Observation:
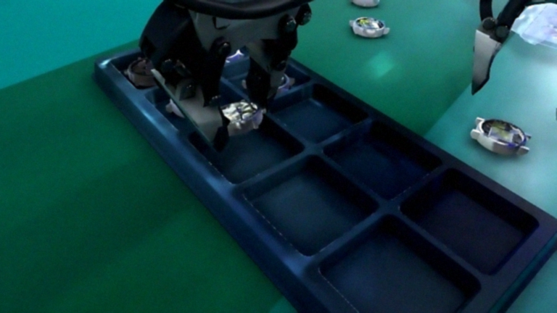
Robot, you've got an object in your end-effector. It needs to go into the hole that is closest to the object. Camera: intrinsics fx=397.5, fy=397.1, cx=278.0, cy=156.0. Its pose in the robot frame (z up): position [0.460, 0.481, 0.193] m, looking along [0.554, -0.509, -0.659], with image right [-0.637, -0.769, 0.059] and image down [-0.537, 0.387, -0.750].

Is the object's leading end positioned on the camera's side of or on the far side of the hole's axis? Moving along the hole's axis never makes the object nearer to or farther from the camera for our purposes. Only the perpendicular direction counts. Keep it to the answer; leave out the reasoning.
far side

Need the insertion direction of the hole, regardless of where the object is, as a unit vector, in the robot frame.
[0.00, 0.00, -1.00]

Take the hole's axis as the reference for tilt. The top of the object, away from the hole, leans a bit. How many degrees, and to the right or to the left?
13° to the left

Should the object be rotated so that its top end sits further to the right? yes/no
yes

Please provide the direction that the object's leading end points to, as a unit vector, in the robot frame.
[-0.29, -0.07, -0.95]

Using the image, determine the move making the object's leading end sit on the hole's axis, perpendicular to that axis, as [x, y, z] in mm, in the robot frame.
[-10.8, 0.8, 0.0]

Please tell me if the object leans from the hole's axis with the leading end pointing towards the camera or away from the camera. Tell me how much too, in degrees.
12 deg towards

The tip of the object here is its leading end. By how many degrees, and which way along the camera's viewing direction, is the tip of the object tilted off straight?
12° toward the camera
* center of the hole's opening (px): (245, 142)
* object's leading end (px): (237, 124)
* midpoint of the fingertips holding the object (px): (229, 119)
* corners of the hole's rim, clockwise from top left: (183, 136), (255, 107), (308, 148), (233, 186)
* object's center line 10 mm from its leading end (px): (234, 111)
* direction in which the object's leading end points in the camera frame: [0.18, 0.85, 0.50]
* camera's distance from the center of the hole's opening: 28.0 cm
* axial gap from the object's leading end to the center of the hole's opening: 0.86 cm
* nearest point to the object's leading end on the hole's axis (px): (245, 132)
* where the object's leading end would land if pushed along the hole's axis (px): (237, 134)
